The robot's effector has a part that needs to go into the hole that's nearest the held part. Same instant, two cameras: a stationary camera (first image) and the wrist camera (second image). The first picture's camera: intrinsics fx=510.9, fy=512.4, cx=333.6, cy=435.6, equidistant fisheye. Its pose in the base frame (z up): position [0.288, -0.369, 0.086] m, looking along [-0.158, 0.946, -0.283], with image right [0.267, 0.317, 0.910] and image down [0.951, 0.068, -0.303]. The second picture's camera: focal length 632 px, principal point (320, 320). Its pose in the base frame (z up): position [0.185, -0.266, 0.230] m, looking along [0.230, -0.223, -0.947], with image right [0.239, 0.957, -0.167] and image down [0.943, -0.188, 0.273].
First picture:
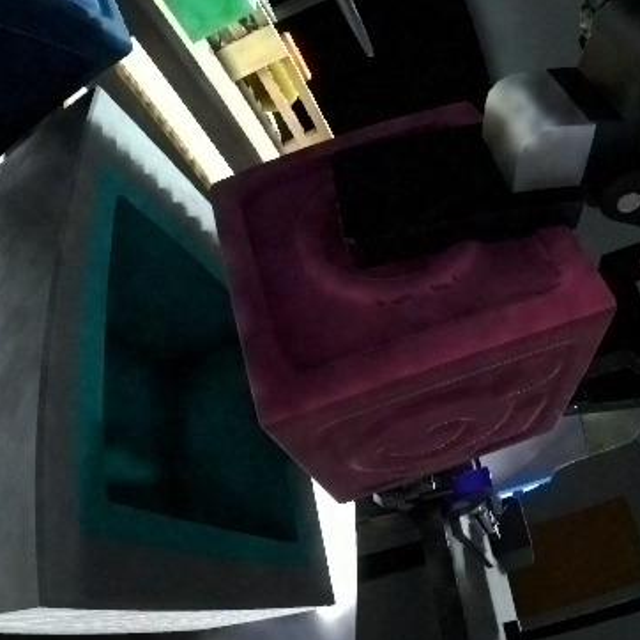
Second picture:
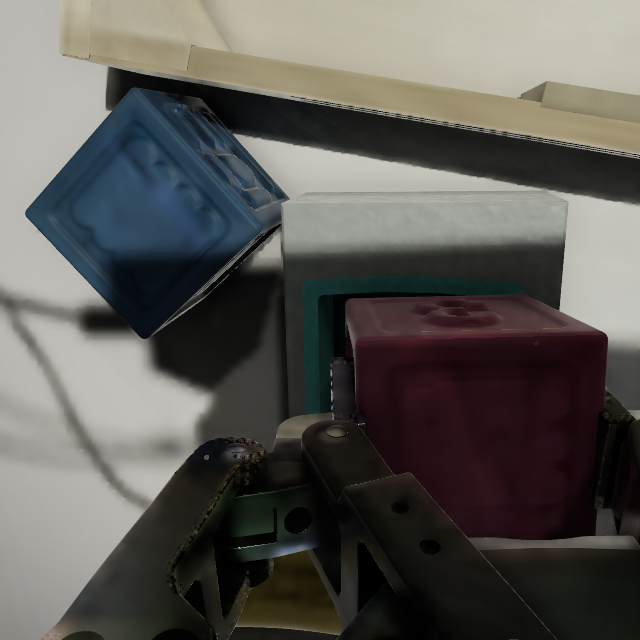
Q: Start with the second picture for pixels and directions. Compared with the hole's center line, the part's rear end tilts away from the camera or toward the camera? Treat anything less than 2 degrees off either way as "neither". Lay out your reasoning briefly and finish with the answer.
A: Leading end at (435, 383)
50 mm back along its center line: (476, 449)
If it were straight, that would be at (436, 466)
The difference has a component of 17.5 px toward the camera
At about 4.08 px/mm, that's 17.5 / 4.08 = 4.3 mm
Its rear end leans asin(4.3 / 50) = 5° that way, so its leading end points away from the camera
=> Toward

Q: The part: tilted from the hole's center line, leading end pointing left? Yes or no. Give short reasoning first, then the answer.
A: Leading end at (435, 383)
50 mm back along its center line: (476, 449)
If it were straight, that would be at (436, 466)
The difference has a component of 39.2 px right
At about 4.63 px/mm, that's 39.2 / 4.63 = 8.5 mm
Its rear end leans asin(8.5 / 50) = 10° that way, so its leading end points left
=> Yes

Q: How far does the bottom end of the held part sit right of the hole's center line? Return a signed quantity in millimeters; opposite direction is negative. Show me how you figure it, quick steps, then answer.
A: Leading end at (435, 383), hole at (408, 382)
Gap along the axis ≈ 10.5 mm
Pushed straight in, it lands at (435, 370)
Its miss has a component of 26.4 px right
Scale that way ≈ 3.22 px/mm
Offset = 26.4 / 3.22 = 8.2 mm
=> 8.2

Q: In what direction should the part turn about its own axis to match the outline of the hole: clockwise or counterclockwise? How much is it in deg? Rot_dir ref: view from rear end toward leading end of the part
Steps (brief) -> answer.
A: Across its leading end, its midline runs from (346, 385) to (523, 381)
Matched to the hole, that would run from (346, 384) to (523, 382)
So it's rolled about 1° counterclockwise
=> Clockwise, 1 degree

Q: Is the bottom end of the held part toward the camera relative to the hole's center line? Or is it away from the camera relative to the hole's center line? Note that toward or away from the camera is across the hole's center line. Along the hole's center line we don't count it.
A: Toward

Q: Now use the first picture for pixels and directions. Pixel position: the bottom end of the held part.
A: (275, 357)

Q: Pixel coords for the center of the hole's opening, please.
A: (210, 378)

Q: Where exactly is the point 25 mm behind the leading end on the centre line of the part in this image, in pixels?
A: (393, 314)

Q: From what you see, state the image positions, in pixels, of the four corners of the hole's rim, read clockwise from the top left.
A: (117, 186), (263, 322), (299, 545), (105, 500)

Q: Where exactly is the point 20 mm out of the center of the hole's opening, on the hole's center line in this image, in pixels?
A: (303, 339)

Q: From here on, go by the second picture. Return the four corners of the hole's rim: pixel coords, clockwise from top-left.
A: (317, 290), (506, 294), (495, 471), (321, 460)

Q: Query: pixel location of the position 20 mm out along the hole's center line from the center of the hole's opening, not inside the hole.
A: (405, 408)

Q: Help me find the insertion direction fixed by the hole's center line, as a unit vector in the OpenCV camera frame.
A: [0.17, -0.27, 0.95]

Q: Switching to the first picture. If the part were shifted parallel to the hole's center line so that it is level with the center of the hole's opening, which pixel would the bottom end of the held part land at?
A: (231, 375)

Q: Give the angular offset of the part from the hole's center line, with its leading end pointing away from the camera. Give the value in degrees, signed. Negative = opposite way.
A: -11

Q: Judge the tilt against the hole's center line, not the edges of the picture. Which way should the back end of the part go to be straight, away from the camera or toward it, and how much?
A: Toward the camera, 11 degrees.
